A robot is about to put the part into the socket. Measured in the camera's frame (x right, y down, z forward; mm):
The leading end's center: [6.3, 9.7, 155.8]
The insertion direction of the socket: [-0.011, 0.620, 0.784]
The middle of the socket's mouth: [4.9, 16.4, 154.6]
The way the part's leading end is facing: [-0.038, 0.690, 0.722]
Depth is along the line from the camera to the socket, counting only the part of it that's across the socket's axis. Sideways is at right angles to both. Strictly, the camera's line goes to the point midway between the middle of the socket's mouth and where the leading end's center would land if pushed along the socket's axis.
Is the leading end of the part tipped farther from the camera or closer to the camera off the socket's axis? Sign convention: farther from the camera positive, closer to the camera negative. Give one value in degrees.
-5
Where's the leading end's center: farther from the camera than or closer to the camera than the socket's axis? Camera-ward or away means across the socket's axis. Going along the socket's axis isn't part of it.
Farther
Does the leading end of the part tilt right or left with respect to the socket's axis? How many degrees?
Left, 1°
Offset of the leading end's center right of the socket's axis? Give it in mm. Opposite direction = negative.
1
